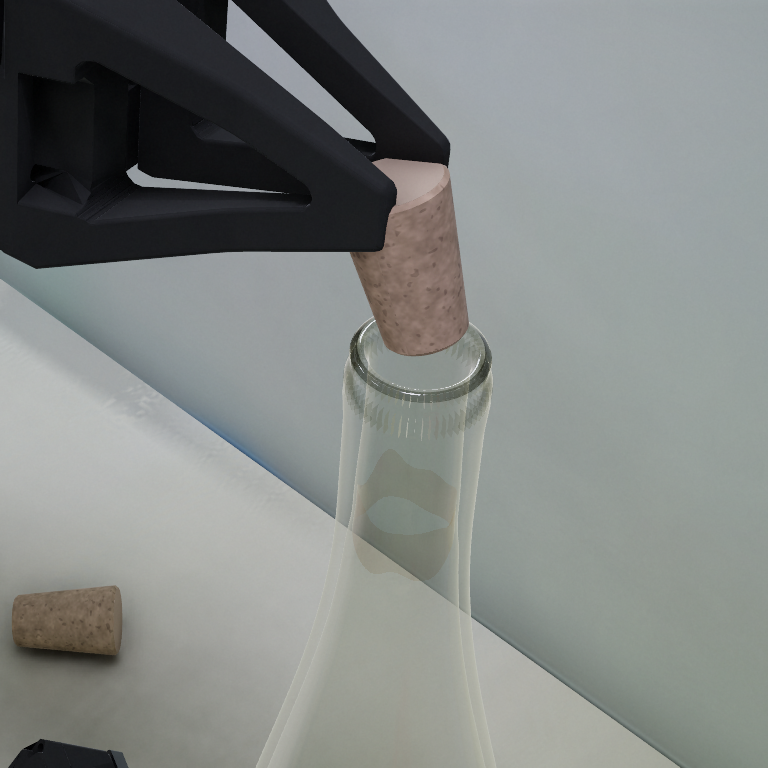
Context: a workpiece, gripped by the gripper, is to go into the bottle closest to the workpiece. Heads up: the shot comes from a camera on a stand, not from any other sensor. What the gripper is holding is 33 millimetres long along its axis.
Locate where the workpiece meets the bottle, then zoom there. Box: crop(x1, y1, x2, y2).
crop(290, 140, 590, 440)
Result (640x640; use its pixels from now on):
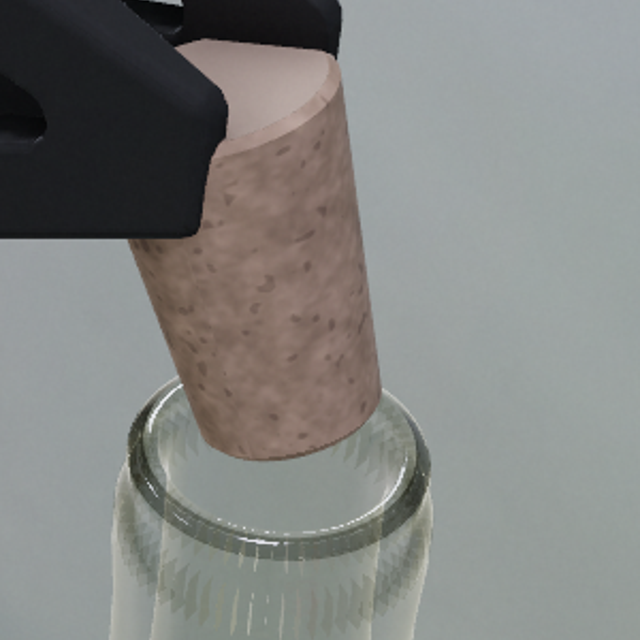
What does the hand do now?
Swing the workpiece's upper end 17° right and 10° to the near side, pivoting on its bottom. Move the workpiece 1 mm left and 2 mm to the far side. Then slide it straight in.
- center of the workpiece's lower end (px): [292, 416]
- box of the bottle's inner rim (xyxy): [160, 368, 399, 528]
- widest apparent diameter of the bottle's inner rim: 239 px
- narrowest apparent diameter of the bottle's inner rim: 157 px
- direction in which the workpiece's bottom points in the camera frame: [0.22, 0.84, 0.49]
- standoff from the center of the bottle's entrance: 5 mm
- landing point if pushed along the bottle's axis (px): [288, 459]
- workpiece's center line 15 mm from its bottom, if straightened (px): [305, 288]
